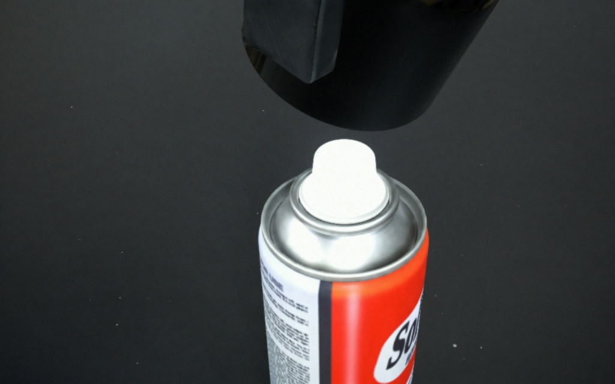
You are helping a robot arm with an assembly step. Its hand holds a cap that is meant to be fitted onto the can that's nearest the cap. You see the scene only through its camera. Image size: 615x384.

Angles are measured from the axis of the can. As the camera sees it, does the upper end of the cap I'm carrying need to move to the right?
No
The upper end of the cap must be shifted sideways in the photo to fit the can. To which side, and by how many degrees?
Left, 19°
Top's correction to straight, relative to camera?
16° away from the camera.
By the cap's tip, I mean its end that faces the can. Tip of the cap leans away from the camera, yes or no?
Yes
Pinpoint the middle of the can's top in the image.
[344, 155]
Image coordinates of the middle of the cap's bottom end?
[343, 47]
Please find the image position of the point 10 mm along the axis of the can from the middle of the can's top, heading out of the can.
[345, 126]
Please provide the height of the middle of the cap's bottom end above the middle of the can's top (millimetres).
34
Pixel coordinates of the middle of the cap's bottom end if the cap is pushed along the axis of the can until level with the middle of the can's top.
[341, 154]
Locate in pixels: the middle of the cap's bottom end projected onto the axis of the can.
[346, 48]
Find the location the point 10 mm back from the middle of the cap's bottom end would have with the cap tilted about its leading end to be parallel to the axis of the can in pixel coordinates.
[343, 10]
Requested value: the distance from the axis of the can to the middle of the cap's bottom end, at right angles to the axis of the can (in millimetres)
1
